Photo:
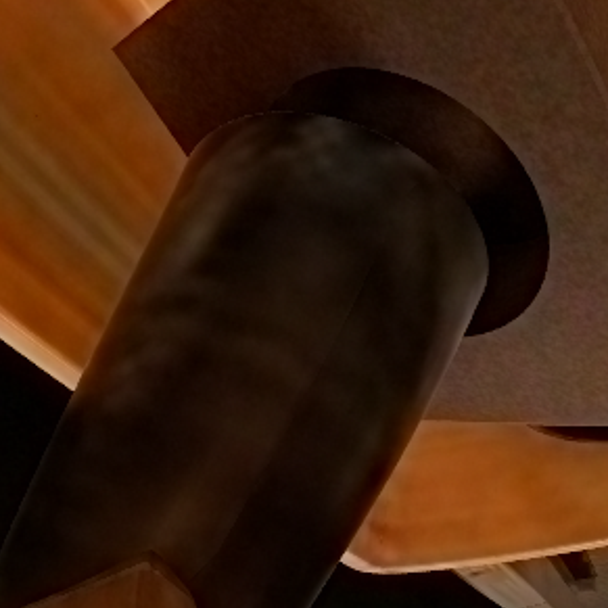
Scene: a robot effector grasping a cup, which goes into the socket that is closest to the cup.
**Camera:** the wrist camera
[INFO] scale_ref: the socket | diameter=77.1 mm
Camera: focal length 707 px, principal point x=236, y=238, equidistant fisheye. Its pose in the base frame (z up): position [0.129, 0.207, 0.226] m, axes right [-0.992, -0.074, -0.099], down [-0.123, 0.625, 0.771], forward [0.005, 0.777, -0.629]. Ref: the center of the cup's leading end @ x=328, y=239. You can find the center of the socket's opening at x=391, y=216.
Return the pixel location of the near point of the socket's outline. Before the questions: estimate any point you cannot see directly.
x=478, y=115
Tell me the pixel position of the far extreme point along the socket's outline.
x=328, y=286
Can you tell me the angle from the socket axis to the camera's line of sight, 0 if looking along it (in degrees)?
48 degrees
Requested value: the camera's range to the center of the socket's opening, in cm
16.5 cm
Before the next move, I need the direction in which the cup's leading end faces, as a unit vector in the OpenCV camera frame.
[0.42, -0.71, 0.56]
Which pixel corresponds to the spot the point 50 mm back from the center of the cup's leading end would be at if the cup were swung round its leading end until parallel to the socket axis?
x=192, y=390
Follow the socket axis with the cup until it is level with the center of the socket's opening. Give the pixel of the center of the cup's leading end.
x=350, y=214
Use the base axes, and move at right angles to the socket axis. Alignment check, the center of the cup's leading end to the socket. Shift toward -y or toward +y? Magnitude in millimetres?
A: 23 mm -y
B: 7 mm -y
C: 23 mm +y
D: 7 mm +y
B
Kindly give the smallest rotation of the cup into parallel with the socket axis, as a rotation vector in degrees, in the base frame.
[2, 12, -1]
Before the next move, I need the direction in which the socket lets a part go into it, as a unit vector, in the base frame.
[-0.52, 0.00, -0.85]
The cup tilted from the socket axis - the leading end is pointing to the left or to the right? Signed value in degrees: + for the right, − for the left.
-13
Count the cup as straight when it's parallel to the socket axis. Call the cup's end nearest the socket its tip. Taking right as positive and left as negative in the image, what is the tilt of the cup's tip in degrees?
-13°
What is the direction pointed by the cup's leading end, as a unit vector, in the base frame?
[-0.32, -0.04, -0.95]
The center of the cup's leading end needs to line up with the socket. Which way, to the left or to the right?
Right
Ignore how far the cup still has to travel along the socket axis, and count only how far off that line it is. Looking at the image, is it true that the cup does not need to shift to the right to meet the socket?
No
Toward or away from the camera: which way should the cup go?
Toward the camera
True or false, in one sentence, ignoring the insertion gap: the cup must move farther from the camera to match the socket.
False, it must not move farther from the camera.
